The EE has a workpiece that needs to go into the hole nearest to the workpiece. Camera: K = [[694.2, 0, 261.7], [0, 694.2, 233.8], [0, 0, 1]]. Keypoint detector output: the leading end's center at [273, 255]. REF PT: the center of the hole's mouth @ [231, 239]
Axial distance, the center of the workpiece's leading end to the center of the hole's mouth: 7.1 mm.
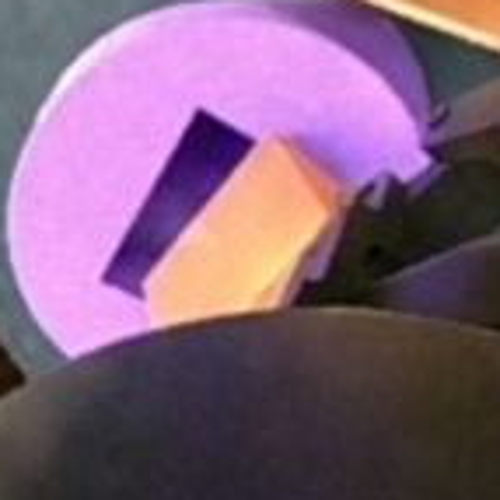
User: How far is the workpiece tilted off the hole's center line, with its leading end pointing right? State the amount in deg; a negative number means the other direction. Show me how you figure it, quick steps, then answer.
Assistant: Leading end at [273, 255]
10 mm back along its center line: [283, 272]
If it were straight, that would be at [279, 272]
The difference has a component of 3.6 px right
At about 3.8 px/mm, that's 3.6 / 3.8 = 0.9 mm
Its tail end leans asin(0.9 / 10) = 5° that way, so its leading end points left
Answer: -5
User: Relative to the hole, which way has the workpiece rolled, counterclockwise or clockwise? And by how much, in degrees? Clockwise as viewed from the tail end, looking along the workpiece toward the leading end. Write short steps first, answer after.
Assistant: Across its leading end, its midline runs from [212, 324] to [338, 181]
Matched to the hole, that would run from [225, 330] to [326, 173]
So it's rolled about 10° clockwise
Answer: Clockwise, 10°
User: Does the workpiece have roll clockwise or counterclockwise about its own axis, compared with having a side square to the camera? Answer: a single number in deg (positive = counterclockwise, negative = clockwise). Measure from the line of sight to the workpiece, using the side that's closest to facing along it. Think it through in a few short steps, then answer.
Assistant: Across its leading end, its midline runs from [212, 324] to [338, 181]
Square to the camera, that would run from [189, 303] to [357, 206]
So it's rolled about 22° counterclockwise
Answer: 22
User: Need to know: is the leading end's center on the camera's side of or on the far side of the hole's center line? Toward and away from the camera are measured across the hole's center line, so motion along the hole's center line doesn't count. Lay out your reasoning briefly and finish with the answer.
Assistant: Leading end at [273, 255], hole at [231, 239]
Gap along the axis ≈ 7.1 mm
Pushed straight in, it lands at [269, 243]
Its miss has a component of 15.7 px away from the camera
Scale that way ≈ 3.16 px/mm
Offset = 15.7 / 3.16 = 5.0 mm
Answer: Far side
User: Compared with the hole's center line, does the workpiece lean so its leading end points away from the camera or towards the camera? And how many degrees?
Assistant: Towards, 3°
